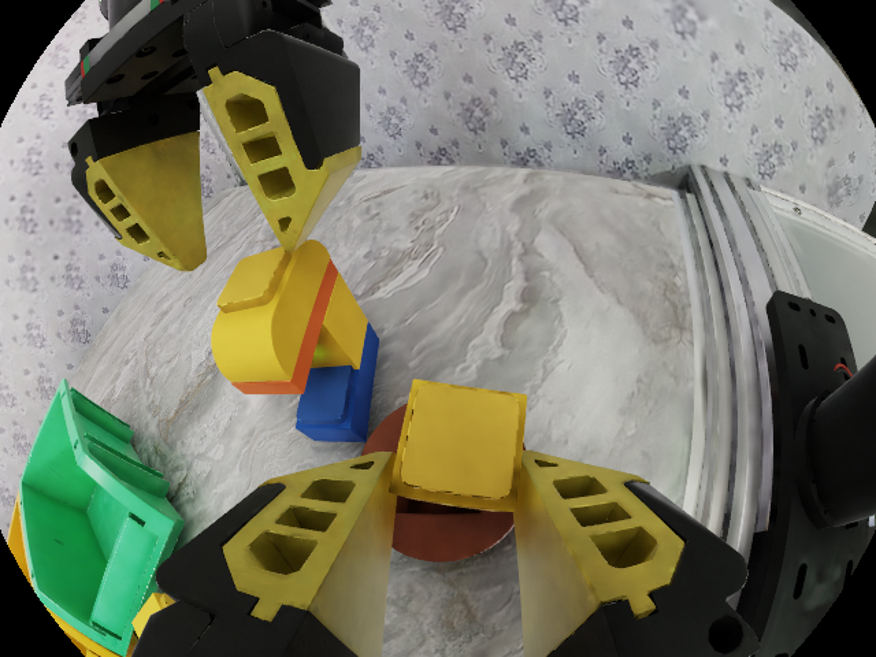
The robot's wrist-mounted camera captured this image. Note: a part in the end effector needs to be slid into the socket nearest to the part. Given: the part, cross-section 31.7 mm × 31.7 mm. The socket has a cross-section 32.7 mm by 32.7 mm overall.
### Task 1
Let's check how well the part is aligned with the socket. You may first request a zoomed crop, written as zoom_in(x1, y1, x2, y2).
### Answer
zoom_in(320, 340, 590, 610)
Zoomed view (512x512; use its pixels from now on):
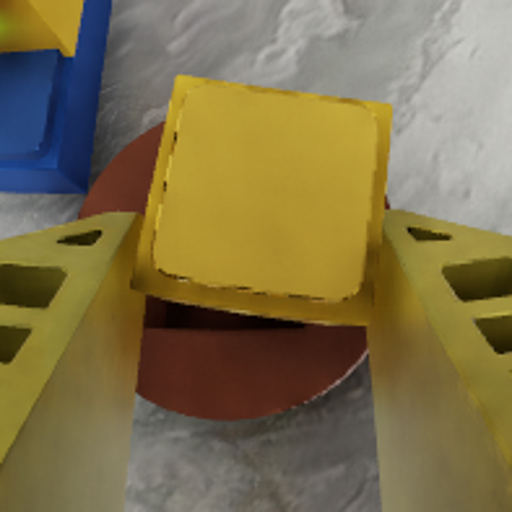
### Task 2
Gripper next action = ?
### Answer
Tilt the part's back end 10° to the left and 6° toward the top of the picture, pivoting on its leading end. Turn it 10° anticlockwise, as seen from its back end. Shift the part 9.3 mm to the left and 1.4 mm toward the bottom of the picture. Then guide it straight in.
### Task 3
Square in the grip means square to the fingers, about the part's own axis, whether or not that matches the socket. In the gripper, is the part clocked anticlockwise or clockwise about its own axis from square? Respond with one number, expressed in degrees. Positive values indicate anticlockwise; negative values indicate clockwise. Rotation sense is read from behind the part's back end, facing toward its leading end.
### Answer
-9
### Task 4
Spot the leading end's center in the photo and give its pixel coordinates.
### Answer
(262, 234)
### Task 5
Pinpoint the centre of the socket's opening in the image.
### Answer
(224, 253)
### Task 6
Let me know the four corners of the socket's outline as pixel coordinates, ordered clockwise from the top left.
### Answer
(153, 183), (301, 175), (305, 328), (144, 328)
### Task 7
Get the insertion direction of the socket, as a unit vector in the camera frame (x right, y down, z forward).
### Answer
[0.21, 0.59, 0.78]
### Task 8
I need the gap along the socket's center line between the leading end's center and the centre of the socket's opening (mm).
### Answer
8.7 mm
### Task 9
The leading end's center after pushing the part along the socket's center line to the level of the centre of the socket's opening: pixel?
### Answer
(269, 244)
